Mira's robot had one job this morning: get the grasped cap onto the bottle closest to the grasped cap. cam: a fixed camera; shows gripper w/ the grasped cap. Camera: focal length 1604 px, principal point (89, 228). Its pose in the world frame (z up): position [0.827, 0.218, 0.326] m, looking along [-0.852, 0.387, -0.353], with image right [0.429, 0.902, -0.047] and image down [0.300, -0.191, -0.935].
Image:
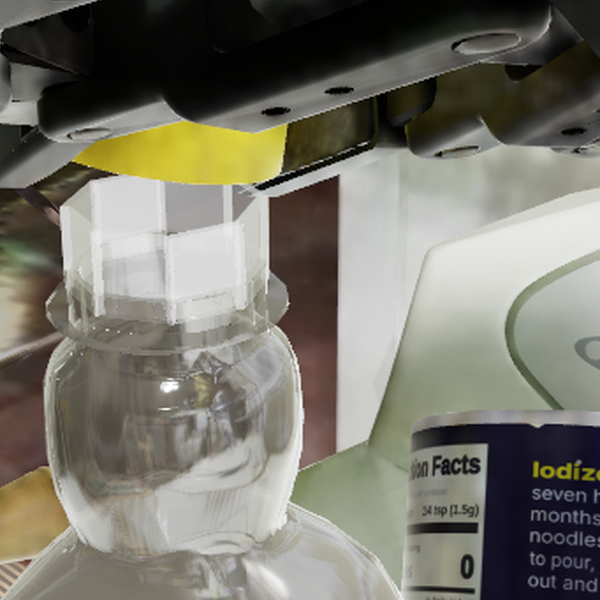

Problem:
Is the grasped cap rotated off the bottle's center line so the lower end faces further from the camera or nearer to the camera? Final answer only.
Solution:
nearer
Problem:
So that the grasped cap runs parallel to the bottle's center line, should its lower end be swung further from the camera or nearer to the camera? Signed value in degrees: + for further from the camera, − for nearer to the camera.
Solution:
6
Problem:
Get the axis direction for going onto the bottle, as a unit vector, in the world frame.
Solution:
[0.00, 0.00, -1.00]
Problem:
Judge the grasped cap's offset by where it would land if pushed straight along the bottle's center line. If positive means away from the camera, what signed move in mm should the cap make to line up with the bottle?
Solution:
-6 mm
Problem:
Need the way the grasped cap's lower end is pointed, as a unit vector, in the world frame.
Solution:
[0.02, -0.19, -0.98]
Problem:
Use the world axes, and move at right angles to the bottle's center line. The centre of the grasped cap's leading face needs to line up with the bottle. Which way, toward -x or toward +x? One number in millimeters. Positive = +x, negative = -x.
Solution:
5
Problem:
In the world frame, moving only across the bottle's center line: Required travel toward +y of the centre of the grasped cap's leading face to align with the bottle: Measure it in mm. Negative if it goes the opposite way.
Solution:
-3
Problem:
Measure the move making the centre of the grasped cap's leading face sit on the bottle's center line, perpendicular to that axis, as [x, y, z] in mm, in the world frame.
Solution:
[5.3, -2.6, 0.0]
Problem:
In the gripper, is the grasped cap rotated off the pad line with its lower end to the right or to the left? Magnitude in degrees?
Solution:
right, 1°
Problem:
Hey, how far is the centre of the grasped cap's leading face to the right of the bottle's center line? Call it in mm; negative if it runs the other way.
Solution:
0
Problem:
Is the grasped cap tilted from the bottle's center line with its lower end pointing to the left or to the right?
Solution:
left
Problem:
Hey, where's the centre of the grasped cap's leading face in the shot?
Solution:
(160, 155)
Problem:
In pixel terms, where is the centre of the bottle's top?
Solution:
(163, 200)
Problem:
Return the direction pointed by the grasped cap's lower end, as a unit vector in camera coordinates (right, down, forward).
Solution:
[-0.12, 0.96, 0.25]
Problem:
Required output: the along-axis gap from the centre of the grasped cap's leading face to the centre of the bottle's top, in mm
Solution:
5 mm
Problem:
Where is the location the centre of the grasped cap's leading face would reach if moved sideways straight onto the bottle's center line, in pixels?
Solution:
(162, 168)
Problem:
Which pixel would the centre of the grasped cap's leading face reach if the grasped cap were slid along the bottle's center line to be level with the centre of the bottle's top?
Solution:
(161, 186)
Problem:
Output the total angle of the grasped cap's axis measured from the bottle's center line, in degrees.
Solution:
11°
